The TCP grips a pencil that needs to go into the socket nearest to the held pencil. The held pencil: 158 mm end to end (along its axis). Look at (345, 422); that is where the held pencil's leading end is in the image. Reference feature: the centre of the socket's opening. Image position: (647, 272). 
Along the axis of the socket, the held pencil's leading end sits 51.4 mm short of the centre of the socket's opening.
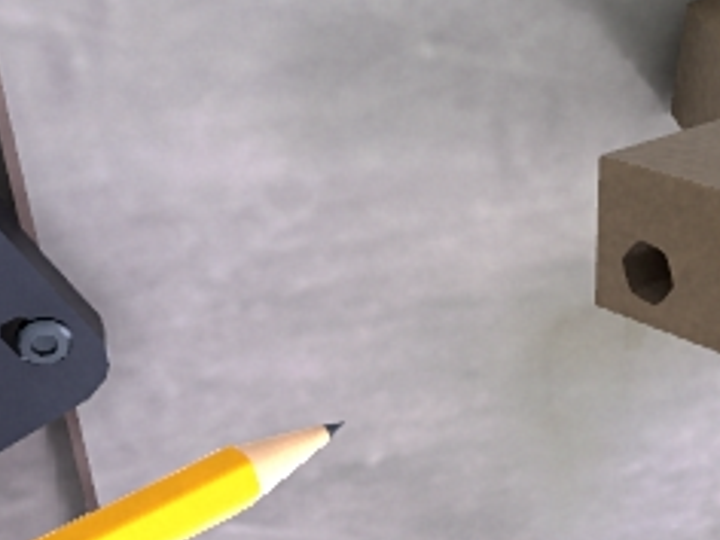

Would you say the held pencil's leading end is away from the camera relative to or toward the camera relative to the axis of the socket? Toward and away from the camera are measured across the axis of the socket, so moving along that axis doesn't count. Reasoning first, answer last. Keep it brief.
Leading end at (345, 422), socket at (647, 272)
Gap along the axis ≈ 51.4 mm
Pushed straight in, it lands at (637, 307)
Its miss has a component of 22.9 px away from the camera
Scale that way ≈ 5.31 px/mm
Offset = 22.9 / 5.31 = 4.3 mm
Answer: Away
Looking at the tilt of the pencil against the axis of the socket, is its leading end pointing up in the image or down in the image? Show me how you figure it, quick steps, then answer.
Leading end at (345, 422)
30 mm back along its center line: (137, 527)
If it were straight, that would be at (125, 508)
The difference has a component of 22.0 px down in the image
At about 9.64 px/mm, that's 22.0 / 9.64 = 2.3 mm
Its back end leans asin(2.3 / 30) = 4° that way, so its leading end points up in the image
Answer: Up
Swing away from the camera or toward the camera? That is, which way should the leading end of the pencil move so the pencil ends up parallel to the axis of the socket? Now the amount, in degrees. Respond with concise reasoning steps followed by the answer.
If it were straight, the pencil would be seen about 56° from end-on
It's seen about 55° from end-on
Its back end leans 56 - 55 = 1° toward the camera, so its leading end points away from the camera
Answer: 1° toward
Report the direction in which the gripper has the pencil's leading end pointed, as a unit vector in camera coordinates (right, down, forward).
[0.73, -0.26, 0.63]
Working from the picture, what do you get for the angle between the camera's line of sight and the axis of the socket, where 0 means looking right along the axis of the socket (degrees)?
44
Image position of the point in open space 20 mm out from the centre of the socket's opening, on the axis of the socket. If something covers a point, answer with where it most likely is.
(543, 311)
